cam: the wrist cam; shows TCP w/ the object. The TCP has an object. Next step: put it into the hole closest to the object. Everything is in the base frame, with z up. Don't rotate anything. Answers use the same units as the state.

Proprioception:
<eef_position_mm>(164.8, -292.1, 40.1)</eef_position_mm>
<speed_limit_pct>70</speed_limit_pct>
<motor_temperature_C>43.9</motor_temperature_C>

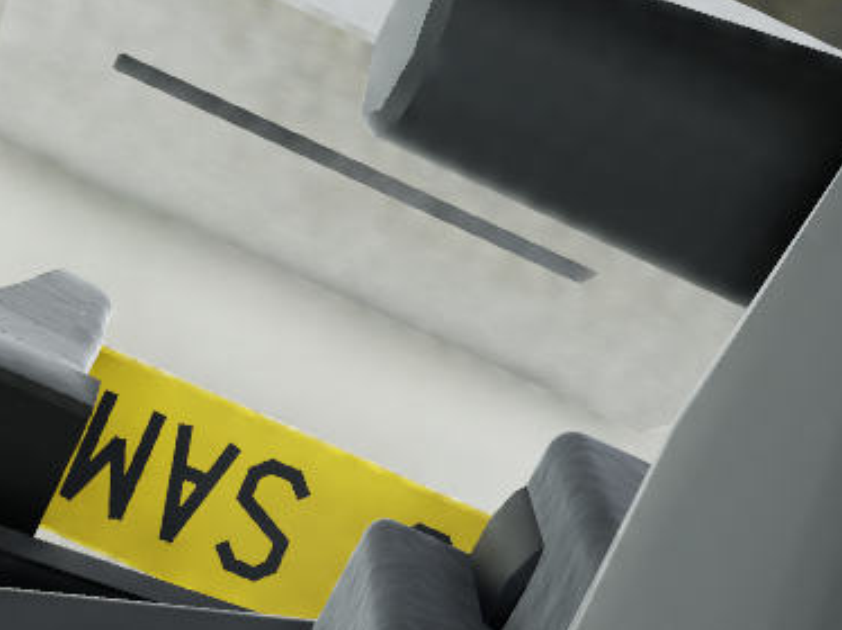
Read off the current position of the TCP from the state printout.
(164.8, -292.1, 40.1)
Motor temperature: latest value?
43.9 C
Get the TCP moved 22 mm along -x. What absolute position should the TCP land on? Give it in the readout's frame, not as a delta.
(142.8, -292.1, 40.1)
